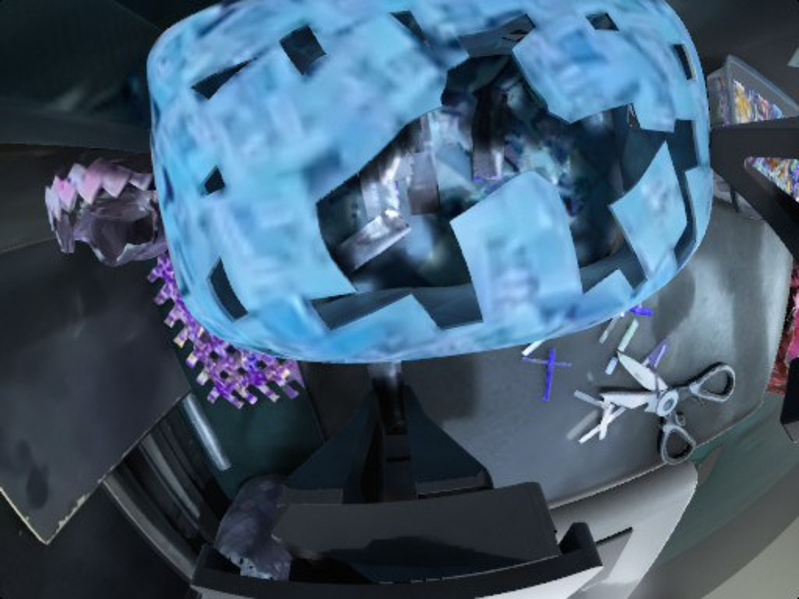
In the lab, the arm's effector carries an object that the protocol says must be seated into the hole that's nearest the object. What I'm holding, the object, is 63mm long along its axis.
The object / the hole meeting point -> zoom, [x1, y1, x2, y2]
[320, 360, 480, 520]
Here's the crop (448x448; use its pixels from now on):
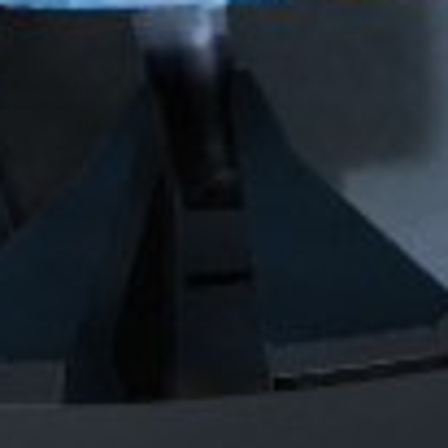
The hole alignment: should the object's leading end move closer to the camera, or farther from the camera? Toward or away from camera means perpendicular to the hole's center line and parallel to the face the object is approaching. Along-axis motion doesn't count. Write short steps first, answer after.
Leading end at [221, 209], hole at [231, 277]
Gap along the axis ≈ 8.7 mm
Pushed straight in, it lands at [226, 242]
Its miss has a component of 35.3 px farther from the camera
Scale that way ≈ 3.42 px/mm
Offset = 35.3 / 3.42 = 10.3 mm
Answer: closer
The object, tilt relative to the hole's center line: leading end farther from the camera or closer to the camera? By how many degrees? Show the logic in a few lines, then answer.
If it were straight, the object would be seen about 51° from end-on
It's seen about 32° from end-on
Its tail end leans 51 - 32 = 19° closer to the camera, so its leading end points farther from the camera
Answer: farther, 19°
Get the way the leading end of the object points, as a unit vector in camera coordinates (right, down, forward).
[0.10, 0.80, 0.59]
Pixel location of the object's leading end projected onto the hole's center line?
[225, 243]
